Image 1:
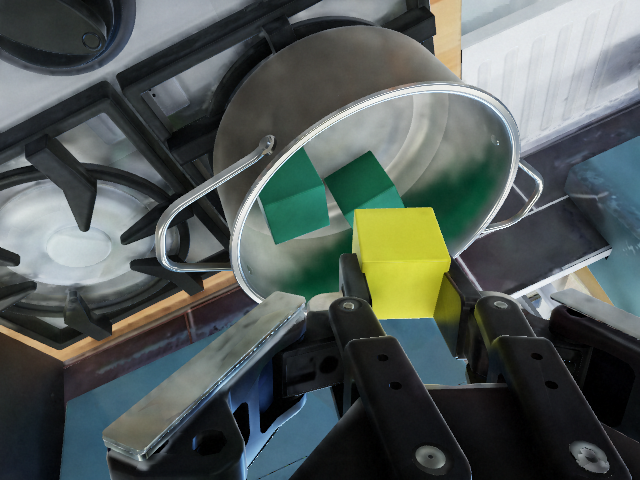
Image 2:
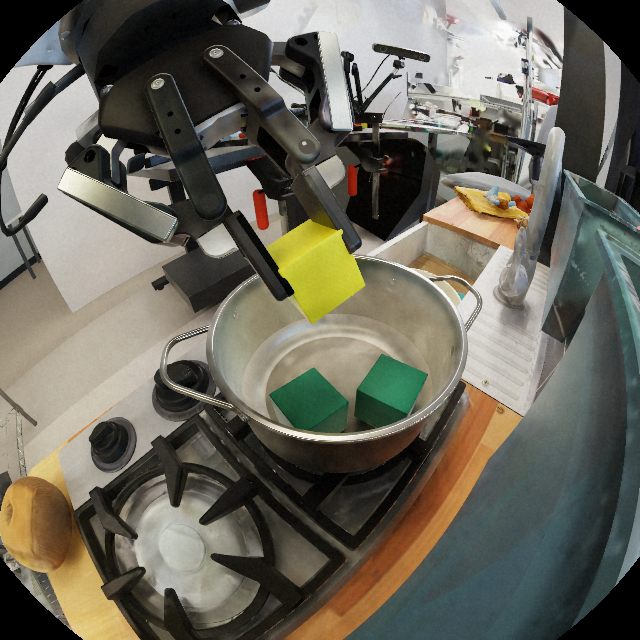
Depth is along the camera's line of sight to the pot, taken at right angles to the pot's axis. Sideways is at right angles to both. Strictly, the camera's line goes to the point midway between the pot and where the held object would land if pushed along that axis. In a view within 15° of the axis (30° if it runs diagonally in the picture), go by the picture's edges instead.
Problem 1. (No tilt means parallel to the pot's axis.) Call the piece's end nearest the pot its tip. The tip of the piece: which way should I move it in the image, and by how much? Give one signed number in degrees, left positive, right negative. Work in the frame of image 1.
12°
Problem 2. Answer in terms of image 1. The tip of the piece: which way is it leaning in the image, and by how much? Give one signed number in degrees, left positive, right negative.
-12°
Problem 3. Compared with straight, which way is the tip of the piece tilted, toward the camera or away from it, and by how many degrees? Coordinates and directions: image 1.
Away from the camera, 18°
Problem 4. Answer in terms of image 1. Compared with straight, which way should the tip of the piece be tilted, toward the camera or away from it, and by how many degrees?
Toward the camera, 18°
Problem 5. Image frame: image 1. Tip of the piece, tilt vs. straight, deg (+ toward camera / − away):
-18°
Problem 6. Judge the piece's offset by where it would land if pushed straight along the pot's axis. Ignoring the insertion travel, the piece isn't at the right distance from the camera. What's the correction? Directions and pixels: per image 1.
Move it farther from the camera.
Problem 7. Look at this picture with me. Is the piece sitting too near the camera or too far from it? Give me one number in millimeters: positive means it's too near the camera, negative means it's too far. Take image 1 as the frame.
+6.5 mm
